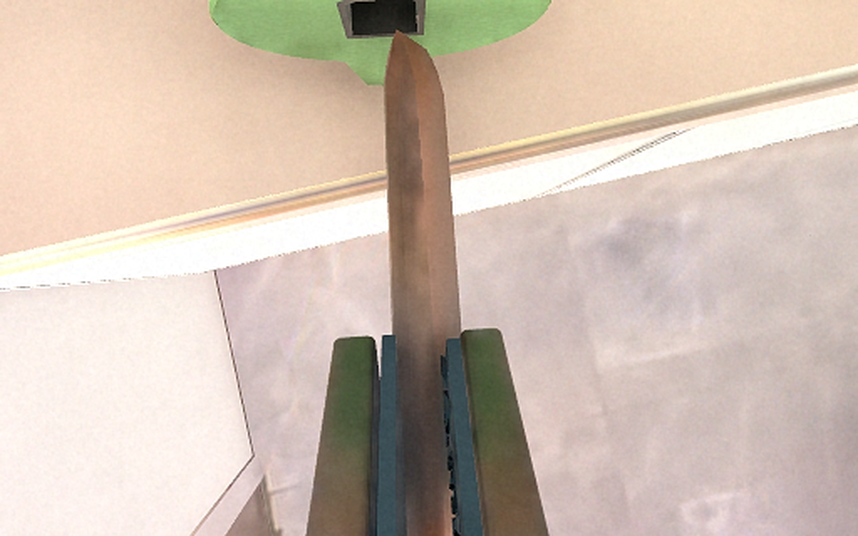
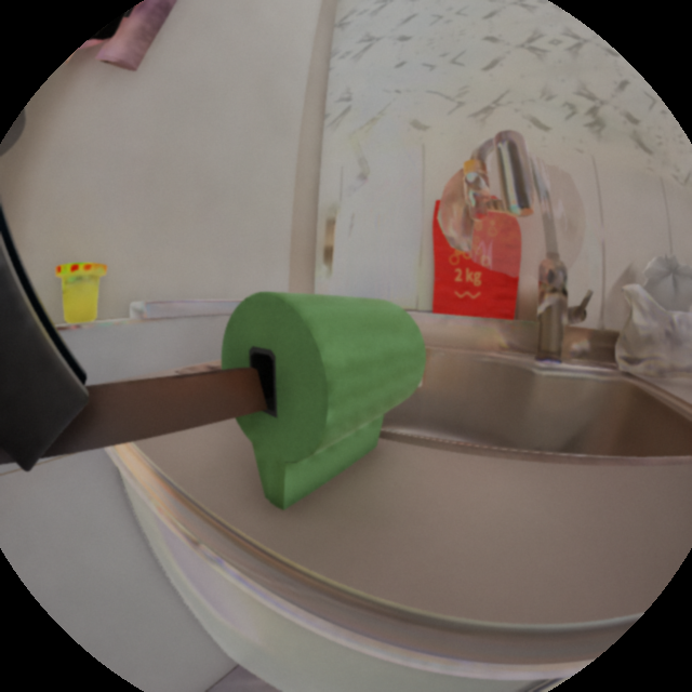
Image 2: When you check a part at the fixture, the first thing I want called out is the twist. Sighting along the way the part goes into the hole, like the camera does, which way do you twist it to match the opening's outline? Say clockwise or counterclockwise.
clockwise
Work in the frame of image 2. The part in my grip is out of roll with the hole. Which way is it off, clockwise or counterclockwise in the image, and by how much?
Counterclockwise, by 25°.
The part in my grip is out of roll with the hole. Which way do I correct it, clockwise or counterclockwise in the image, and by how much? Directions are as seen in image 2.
Clockwise, by 25°.
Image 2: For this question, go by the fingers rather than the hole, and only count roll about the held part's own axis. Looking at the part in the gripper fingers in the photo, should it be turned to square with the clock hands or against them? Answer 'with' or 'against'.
with
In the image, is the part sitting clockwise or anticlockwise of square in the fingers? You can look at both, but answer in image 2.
anticlockwise
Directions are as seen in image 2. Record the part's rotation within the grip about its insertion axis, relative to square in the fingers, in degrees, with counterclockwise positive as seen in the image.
+23°
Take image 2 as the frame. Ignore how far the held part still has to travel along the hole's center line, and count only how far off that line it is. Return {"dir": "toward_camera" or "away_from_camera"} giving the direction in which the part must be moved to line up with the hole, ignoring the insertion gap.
{"dir": "away_from_camera"}
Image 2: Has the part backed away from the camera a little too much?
No
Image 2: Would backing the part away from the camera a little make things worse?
No
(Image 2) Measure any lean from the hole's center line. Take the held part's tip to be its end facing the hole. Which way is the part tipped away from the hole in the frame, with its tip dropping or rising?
dropping
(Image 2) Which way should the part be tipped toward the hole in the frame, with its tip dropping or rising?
rising
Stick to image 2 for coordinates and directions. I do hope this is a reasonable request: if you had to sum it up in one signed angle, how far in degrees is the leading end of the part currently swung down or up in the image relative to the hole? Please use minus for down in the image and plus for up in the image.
-2°
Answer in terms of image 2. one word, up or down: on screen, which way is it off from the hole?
down
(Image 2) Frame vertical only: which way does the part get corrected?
Toward the top
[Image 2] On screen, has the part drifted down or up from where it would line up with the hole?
Down
